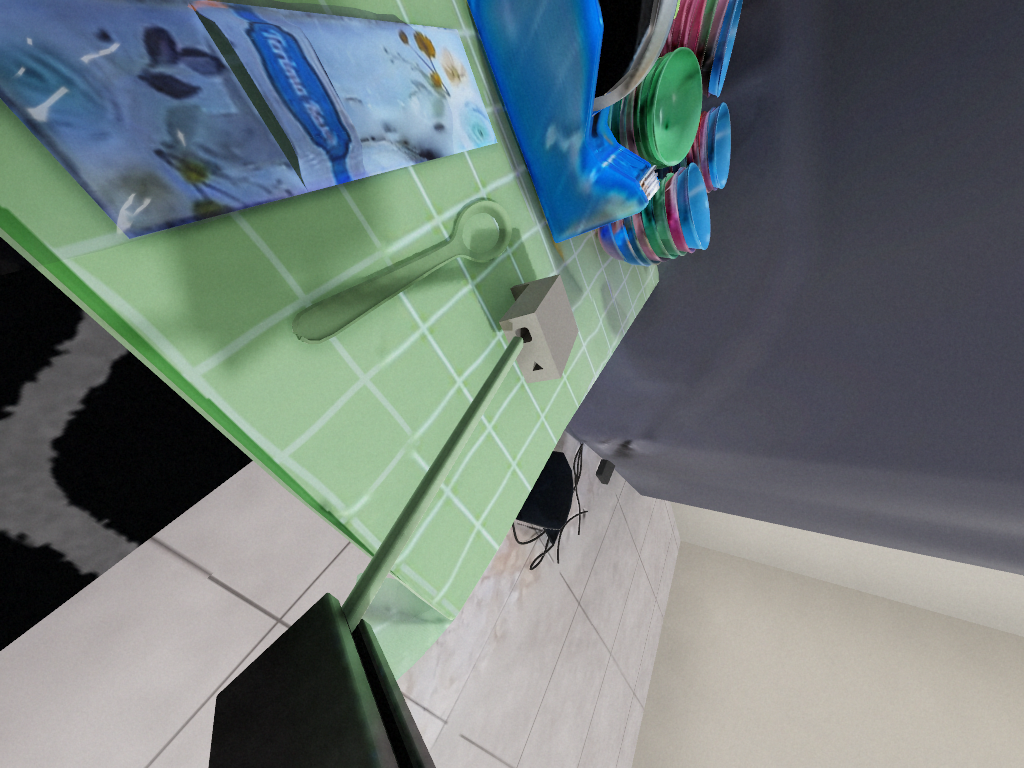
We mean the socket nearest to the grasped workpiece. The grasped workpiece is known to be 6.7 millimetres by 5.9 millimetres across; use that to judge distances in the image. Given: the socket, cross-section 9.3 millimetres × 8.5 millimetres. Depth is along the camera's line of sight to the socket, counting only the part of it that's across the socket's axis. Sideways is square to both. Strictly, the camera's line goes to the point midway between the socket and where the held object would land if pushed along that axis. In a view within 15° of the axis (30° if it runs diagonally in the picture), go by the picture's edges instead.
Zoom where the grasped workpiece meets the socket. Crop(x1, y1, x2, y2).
crop(470, 290, 570, 390)
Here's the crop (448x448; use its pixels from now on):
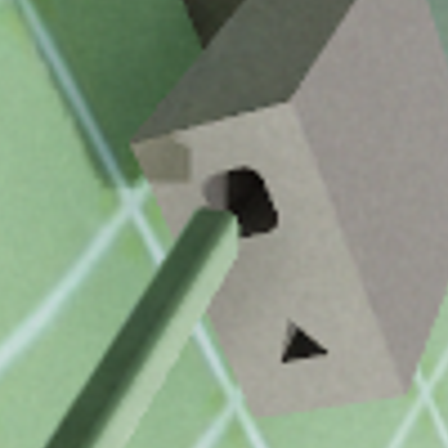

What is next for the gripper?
Twist the grasped workpiece 23° anticlockwise, as seen from its tail end. Then slide it straight in.

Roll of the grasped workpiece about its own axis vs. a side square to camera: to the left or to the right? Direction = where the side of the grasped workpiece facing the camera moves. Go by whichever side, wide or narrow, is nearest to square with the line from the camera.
left

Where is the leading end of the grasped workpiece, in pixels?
(217, 229)

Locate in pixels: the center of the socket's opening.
(240, 203)

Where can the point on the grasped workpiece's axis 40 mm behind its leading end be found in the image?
(98, 424)

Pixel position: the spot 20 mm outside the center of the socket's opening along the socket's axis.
(187, 286)

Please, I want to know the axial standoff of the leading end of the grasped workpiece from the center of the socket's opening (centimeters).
0.78 cm

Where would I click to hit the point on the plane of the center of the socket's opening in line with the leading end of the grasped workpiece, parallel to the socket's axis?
(237, 199)
